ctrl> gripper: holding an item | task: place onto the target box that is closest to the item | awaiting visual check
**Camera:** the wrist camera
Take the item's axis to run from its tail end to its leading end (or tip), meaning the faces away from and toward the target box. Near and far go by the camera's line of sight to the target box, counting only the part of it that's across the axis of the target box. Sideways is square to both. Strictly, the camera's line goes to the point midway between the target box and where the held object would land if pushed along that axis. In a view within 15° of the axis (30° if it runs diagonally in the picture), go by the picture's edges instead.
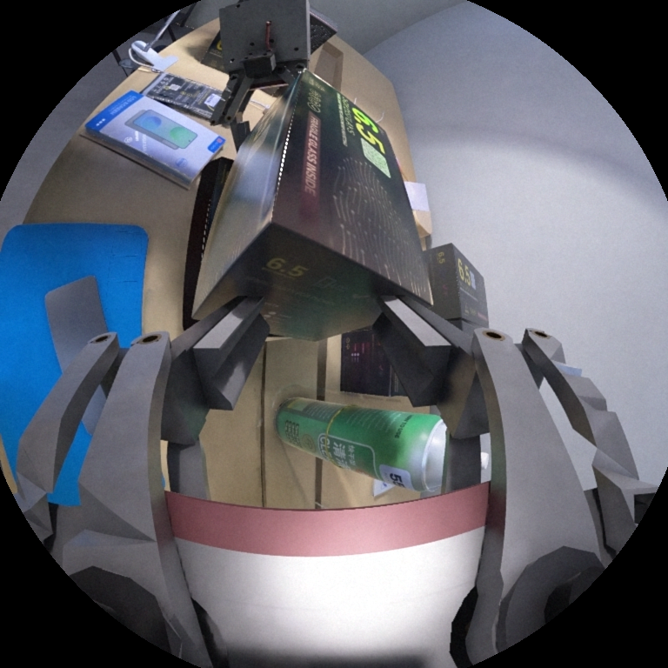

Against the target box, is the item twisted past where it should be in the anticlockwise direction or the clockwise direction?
clockwise
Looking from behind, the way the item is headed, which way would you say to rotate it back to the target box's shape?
Counterclockwise.
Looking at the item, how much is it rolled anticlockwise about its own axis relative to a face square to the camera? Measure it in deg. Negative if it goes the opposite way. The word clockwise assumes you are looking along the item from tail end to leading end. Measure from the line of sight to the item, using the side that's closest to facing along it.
28
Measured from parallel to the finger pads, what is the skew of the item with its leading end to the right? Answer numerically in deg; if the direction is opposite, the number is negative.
-40
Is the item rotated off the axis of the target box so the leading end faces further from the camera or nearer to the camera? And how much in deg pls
nearer, 6°
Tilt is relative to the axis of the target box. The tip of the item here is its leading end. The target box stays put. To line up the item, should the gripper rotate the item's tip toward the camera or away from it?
Rotate the tip 6° away from the camera.
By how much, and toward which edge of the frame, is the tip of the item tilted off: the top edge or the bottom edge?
5° toward the bottom edge
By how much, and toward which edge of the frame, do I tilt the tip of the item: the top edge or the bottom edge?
5° toward the top edge
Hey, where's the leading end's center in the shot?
(270,228)
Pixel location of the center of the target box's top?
(256,240)
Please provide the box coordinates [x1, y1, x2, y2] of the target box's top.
[199, 155, 302, 337]
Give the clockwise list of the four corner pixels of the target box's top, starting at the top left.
(220,155), (299,182), (302,337), (199,337)
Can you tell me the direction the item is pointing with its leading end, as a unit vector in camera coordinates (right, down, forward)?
[-0.68, 0.21, 0.70]
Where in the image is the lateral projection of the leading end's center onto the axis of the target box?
(270,228)
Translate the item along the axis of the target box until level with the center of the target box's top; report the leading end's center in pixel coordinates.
(256,240)
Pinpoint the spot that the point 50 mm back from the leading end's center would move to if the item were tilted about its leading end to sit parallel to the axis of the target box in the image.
(307,199)
